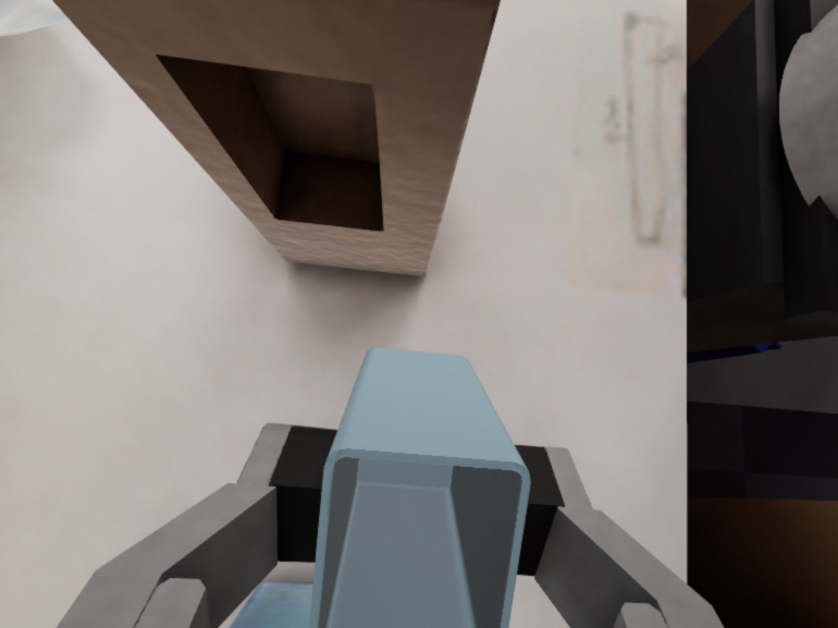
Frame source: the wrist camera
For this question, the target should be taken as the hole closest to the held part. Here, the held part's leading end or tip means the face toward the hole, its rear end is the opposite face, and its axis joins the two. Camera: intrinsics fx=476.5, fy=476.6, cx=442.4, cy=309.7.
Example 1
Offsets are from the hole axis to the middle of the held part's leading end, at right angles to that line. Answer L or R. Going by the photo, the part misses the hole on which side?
R
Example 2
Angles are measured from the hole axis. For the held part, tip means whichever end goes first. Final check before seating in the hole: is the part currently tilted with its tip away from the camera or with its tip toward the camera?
It is tilted with its tip 17° toward the camera.
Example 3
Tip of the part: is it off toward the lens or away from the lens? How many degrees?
Toward the lens, 17°
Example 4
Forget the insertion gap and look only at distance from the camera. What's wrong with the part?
Too far from the camera.
